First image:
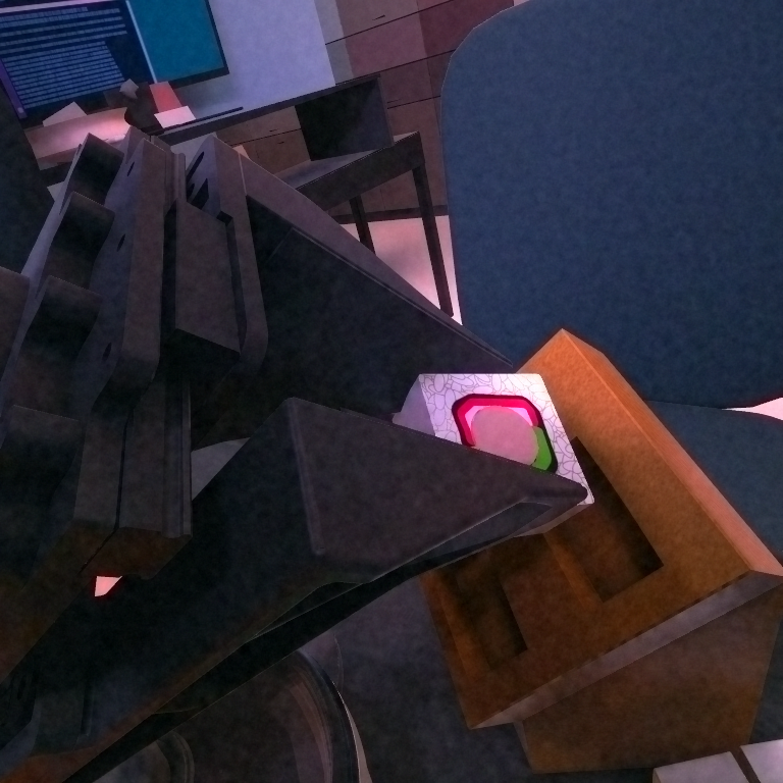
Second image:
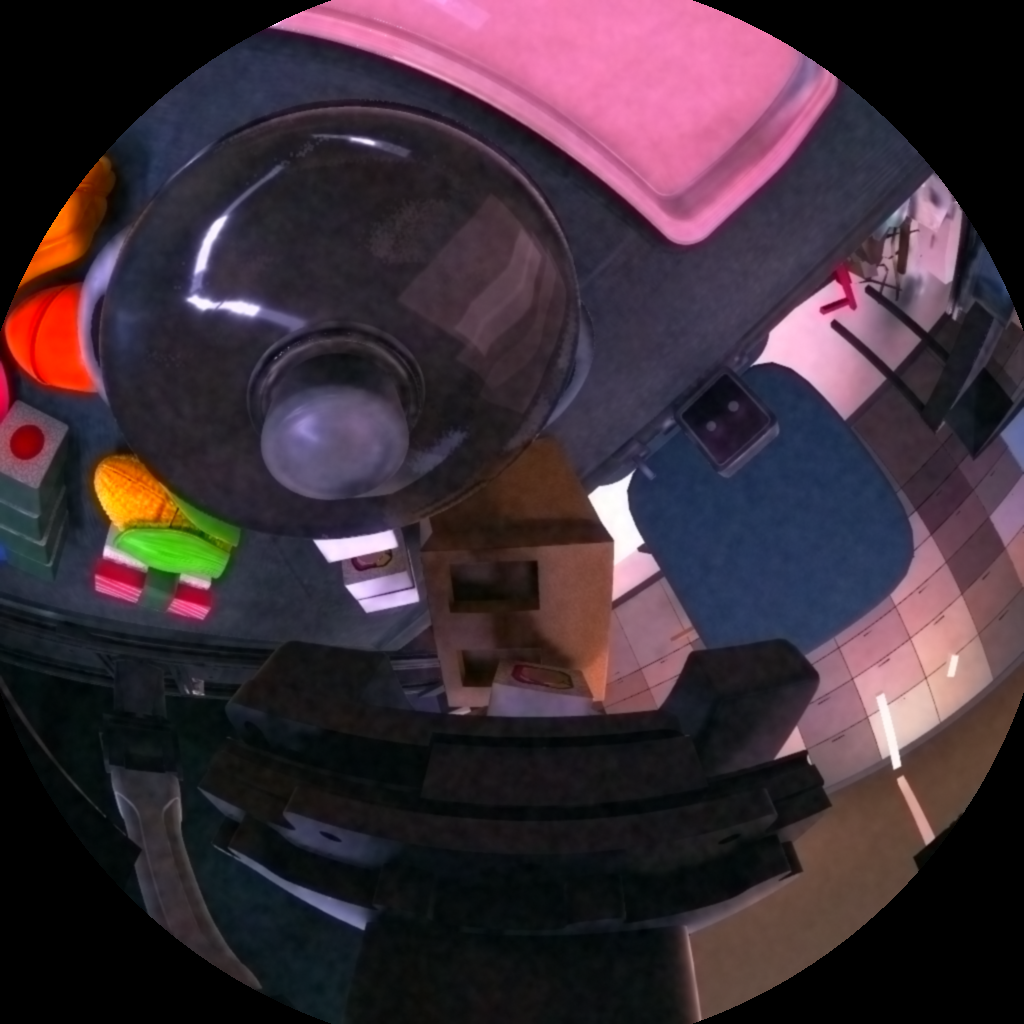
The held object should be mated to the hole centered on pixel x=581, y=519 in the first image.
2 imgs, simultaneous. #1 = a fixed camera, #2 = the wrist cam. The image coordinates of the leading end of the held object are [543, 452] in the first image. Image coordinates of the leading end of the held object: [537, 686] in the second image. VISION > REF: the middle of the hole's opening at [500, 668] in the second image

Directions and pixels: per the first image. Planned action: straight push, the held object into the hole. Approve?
No. Tilt the held object's tail end 17.7° toward the top of the picture and 14.9° nearer to the camera, pivoting on its leading end. Turn it 12.9° anticlockwise, as seen from its tail end. Shift the held object 14 mm toward the bottom of the picture and 10 mm nearer to the camera. Then slide it straight in.

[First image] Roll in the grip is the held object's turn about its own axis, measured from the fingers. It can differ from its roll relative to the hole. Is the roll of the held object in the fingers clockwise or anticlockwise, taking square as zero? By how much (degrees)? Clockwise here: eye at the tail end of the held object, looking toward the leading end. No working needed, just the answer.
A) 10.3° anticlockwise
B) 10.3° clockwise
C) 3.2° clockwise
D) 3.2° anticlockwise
B
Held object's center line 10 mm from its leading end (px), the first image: [512, 454]
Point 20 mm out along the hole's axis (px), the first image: [535, 508]
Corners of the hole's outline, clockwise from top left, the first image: [517, 485], [577, 435], [665, 564], [585, 613]
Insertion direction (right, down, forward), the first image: [0.76, 0.27, 0.59]
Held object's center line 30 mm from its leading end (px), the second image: [537, 710]
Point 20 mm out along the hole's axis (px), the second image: [497, 697]
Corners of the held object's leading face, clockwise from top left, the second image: [500, 657], [581, 670], [572, 712], [492, 699]
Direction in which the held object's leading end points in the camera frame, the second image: [0.05, 0.14, 0.99]
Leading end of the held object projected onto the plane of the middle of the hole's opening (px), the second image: [536, 674]
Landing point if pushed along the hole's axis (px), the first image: [561, 459]

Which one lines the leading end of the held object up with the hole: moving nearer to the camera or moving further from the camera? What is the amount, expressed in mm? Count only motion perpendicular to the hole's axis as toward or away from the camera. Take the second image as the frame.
Nearer, 3 mm

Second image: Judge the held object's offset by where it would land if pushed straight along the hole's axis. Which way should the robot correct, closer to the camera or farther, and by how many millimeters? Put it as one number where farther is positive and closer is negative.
-3 mm
